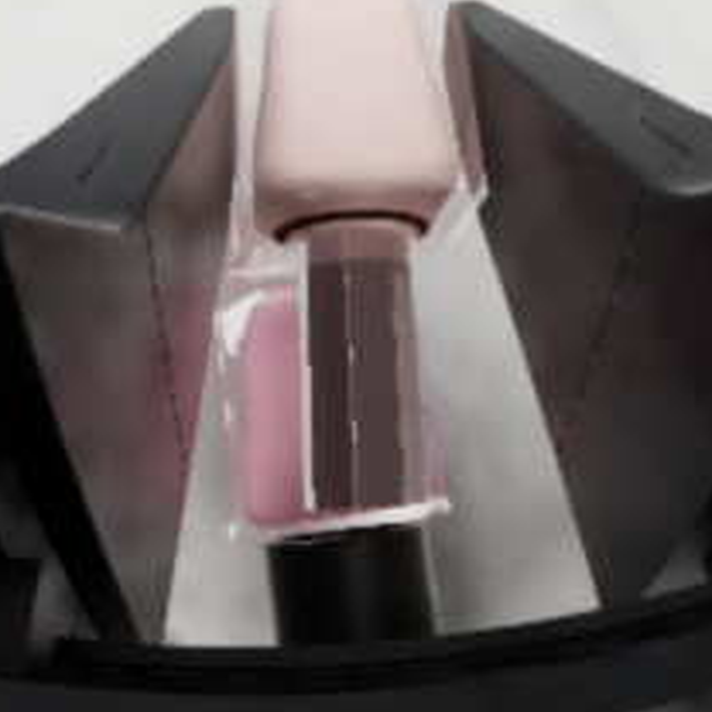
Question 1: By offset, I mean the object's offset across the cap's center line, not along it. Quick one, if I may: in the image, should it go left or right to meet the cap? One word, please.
left
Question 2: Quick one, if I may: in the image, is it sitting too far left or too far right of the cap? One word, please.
right
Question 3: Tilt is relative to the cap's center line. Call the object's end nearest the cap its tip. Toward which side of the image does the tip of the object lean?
Left
